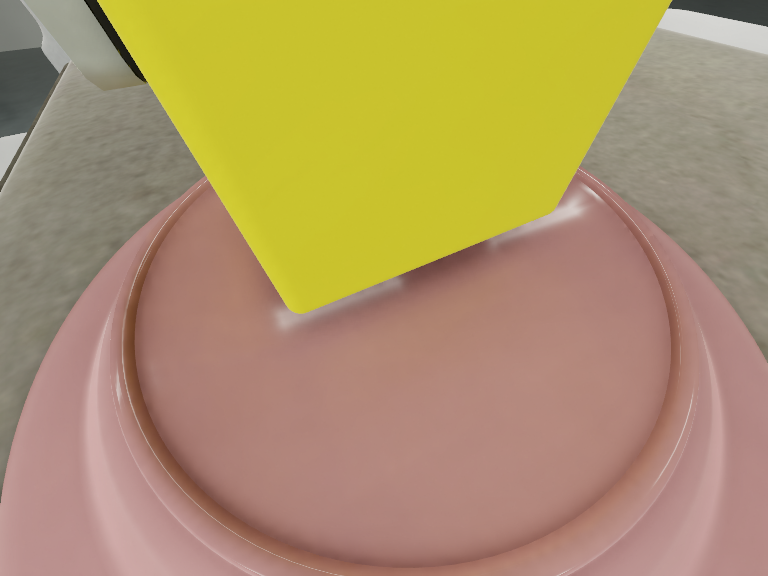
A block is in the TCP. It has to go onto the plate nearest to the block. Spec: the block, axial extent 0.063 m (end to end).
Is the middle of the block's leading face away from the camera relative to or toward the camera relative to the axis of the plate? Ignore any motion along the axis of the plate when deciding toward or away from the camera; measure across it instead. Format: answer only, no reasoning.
away

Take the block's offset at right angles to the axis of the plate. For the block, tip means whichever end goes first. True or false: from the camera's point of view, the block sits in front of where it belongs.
False

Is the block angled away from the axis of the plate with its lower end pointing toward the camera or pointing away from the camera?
toward

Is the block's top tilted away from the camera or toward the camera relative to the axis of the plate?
away

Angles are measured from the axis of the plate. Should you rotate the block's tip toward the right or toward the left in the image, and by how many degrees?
Toward the left, 2°

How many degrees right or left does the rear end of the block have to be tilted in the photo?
2° right.

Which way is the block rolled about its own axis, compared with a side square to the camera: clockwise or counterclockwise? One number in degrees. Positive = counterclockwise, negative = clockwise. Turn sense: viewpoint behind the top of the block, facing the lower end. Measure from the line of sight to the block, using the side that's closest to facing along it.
23

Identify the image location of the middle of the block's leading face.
[377, 188]

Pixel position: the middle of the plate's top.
[394, 235]

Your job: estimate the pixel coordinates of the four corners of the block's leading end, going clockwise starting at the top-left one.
[247, 167], [417, 123], [553, 216], [296, 322]

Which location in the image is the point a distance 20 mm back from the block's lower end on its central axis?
[371, 96]

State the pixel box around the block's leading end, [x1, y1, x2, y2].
[247, 123, 553, 322]

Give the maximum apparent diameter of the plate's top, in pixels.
545

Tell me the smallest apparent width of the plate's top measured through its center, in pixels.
450

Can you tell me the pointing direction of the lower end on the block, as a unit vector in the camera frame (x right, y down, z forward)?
[0.05, 0.61, 0.79]

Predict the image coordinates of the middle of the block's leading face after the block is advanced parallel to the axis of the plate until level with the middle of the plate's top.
[378, 203]
